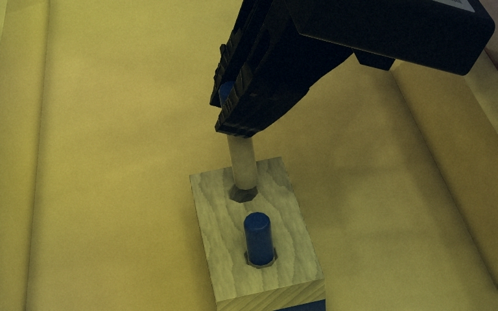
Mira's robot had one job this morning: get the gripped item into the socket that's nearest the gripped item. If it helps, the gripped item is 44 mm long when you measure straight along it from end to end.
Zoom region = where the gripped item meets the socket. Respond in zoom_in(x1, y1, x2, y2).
zoom_in(160, 120, 280, 240)
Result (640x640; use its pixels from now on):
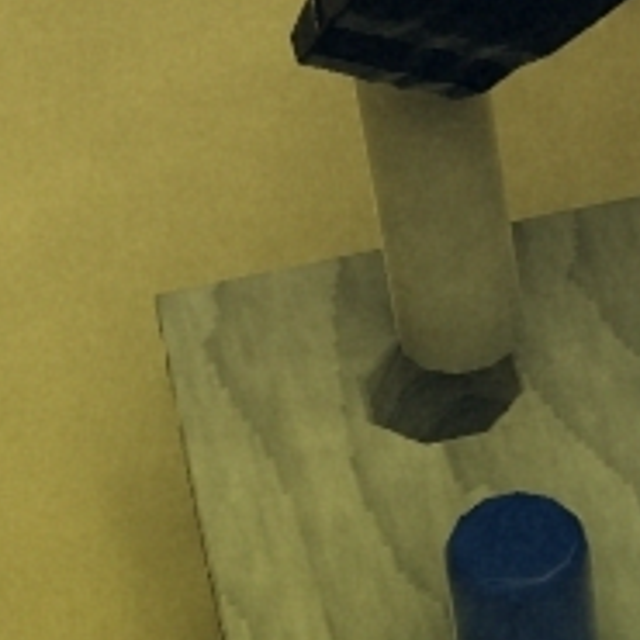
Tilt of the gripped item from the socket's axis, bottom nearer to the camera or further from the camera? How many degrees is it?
further, 0.6 deg
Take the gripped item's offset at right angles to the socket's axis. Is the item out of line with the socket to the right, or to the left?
right
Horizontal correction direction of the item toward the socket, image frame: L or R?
L
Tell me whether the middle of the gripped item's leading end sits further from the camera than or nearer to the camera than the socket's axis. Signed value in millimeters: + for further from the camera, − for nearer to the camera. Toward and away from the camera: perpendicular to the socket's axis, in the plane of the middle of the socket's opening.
5
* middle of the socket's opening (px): (441, 382)
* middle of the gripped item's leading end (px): (461, 331)
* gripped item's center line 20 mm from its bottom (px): (426, 115)
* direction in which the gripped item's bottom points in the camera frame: [0.11, 0.73, 0.67]
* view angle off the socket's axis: 46.1 deg
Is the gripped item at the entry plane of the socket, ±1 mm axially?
yes
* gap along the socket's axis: 0 mm
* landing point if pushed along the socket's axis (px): (461, 333)
